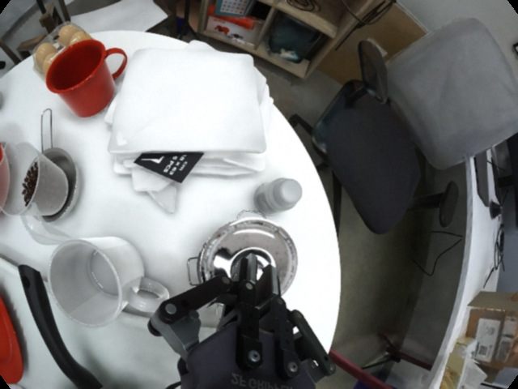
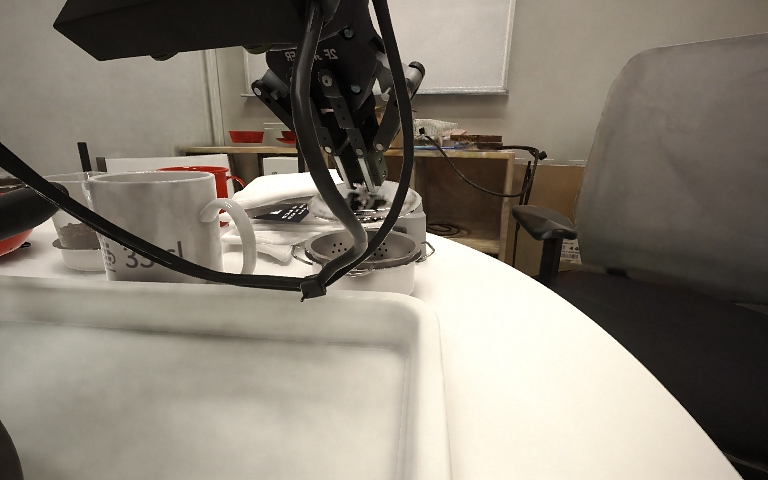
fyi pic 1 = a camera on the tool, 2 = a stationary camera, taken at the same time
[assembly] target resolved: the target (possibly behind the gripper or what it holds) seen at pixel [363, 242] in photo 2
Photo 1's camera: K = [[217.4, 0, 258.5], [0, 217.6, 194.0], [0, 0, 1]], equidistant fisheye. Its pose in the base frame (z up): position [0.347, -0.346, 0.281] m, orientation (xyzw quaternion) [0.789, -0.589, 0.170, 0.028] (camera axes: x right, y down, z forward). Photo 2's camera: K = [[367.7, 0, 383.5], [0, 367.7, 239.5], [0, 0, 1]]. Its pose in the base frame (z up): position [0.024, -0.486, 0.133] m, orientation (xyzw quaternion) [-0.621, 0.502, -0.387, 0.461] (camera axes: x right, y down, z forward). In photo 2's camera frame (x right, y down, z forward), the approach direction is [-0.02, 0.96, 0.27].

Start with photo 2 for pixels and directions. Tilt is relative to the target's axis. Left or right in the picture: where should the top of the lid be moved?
Right

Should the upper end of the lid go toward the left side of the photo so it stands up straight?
No

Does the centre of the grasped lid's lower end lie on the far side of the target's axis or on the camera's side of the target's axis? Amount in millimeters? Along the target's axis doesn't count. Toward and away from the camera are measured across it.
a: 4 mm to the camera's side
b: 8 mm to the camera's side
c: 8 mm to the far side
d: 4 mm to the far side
c

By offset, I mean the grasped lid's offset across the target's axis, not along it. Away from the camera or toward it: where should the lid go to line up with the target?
Toward it

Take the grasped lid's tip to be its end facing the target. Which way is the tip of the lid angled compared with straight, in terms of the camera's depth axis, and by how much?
Away from the camera, 9.8°
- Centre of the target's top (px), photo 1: [242, 268]
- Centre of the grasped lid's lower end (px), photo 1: [250, 266]
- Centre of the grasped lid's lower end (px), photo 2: [364, 201]
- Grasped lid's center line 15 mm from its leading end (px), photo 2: [363, 184]
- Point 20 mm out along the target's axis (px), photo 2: [363, 220]
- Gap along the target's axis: 34 mm
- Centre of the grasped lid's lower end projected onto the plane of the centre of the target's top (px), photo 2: [364, 240]
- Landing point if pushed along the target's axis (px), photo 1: [242, 261]

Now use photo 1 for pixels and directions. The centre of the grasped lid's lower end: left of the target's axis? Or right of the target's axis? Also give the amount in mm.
Right, 1 mm

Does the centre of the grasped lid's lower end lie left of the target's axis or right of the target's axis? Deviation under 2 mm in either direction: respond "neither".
neither

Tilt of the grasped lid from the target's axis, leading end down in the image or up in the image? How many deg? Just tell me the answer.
Up, 9.7 degrees

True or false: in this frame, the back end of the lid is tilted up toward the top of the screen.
False

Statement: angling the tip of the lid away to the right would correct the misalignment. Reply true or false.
false
